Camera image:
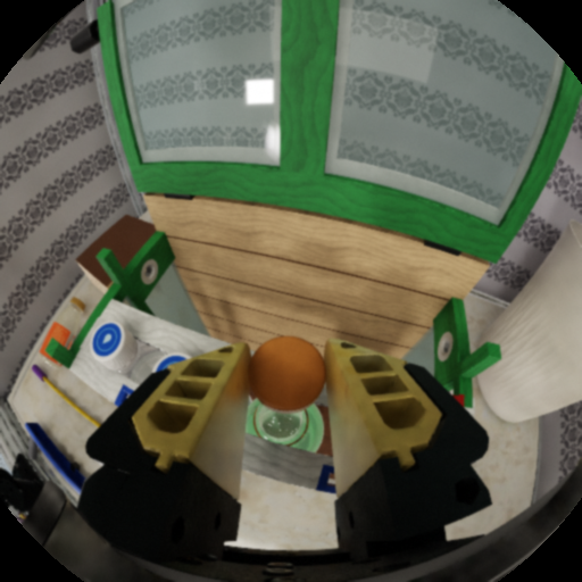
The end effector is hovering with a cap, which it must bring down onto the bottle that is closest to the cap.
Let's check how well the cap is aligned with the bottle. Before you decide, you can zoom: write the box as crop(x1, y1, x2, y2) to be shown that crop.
crop(180, 310, 330, 460)
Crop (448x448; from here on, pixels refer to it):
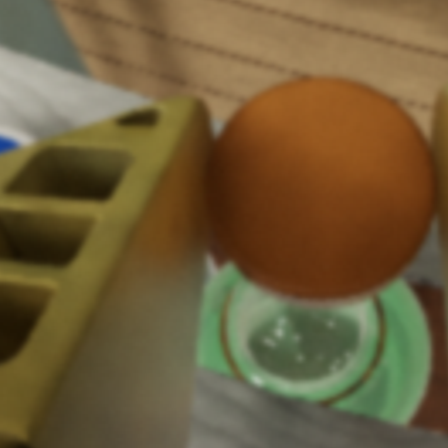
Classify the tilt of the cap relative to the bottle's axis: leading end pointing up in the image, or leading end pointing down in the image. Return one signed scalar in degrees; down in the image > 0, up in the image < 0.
-6
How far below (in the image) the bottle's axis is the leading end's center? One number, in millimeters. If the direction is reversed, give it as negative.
-13.0
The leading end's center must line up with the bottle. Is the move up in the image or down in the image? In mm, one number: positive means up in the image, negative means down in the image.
-13.0
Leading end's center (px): (321, 202)
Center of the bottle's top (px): (301, 319)
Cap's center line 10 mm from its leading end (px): (321, 187)
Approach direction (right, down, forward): [-0.02, 0.61, 0.79]
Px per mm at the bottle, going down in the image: 5.7
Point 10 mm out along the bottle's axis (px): (300, 310)
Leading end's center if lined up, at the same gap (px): (297, 292)
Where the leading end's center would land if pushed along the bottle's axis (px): (320, 246)
